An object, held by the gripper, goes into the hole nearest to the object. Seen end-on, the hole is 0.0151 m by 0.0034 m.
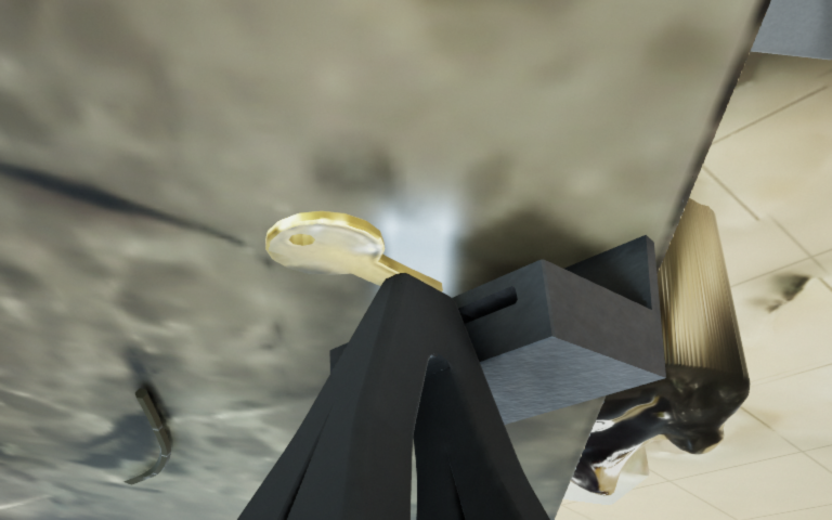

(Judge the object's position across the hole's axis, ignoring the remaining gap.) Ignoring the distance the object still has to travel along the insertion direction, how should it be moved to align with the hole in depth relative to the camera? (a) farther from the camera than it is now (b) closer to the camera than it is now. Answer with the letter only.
b
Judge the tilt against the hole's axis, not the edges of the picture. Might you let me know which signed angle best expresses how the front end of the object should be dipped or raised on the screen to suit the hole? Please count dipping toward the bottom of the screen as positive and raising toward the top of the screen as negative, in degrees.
-3°
